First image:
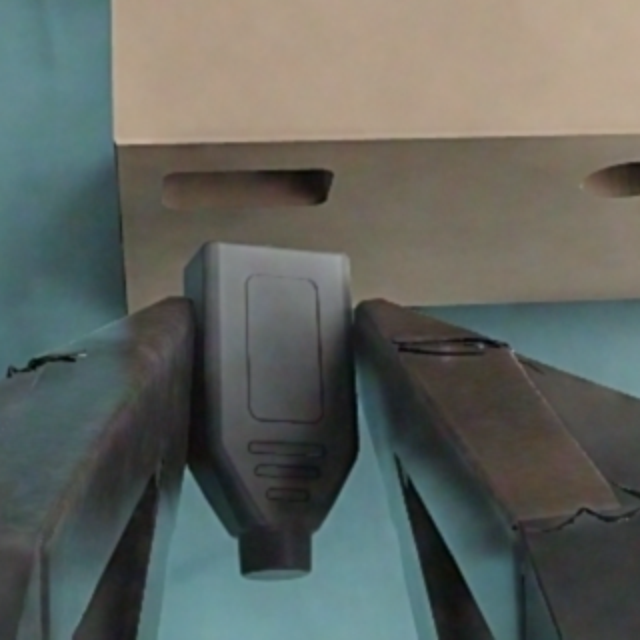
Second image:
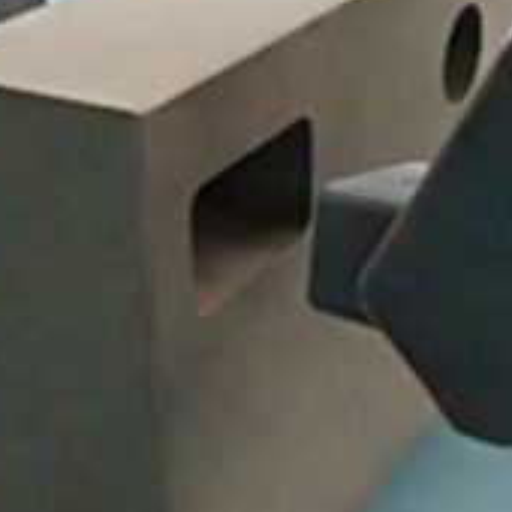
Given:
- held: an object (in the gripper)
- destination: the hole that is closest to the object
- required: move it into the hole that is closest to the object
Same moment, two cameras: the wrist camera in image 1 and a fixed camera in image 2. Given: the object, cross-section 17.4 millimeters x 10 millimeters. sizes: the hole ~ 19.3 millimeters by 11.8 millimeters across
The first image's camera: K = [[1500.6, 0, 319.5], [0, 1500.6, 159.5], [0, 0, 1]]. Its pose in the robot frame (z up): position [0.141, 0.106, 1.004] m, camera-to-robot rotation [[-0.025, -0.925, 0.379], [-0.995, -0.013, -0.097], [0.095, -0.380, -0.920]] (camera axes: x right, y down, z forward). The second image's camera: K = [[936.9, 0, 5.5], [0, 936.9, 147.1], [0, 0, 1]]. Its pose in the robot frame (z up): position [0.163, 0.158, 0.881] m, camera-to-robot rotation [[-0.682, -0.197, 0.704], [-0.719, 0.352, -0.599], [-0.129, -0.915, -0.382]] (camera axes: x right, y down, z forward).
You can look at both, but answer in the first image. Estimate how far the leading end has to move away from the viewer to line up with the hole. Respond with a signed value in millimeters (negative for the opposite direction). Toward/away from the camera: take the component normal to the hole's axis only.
-0.5

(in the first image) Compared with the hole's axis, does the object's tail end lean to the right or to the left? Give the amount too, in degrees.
Left, 1°

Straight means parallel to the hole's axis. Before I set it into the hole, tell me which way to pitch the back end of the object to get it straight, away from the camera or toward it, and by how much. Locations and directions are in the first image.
Away from the camera by 3°

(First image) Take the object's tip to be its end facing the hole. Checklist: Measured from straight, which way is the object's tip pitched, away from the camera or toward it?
The tip is pitched 3° away from the camera.

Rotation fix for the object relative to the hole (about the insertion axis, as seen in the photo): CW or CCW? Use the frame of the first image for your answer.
CCW

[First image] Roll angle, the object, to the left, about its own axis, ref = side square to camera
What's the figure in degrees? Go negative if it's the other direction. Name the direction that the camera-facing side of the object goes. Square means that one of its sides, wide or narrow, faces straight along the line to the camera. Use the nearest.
-20
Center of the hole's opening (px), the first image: (247, 189)
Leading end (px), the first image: (265, 257)
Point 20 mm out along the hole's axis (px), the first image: (255, 359)
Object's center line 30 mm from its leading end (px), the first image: (274, 525)
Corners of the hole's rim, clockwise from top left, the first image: (162, 172), (336, 168), (325, 205), (162, 209)
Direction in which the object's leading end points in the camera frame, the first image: [-0.05, -0.91, 0.42]
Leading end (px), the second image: (359, 230)
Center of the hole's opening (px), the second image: (256, 212)
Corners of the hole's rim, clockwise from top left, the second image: (188, 193), (312, 109), (312, 227), (195, 325)
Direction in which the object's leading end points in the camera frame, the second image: [-0.69, -0.15, 0.71]
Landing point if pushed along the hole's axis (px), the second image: (267, 207)
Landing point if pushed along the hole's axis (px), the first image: (262, 190)

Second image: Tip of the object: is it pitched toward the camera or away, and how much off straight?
Away, 2°

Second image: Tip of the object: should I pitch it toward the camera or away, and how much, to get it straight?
Toward, 2°
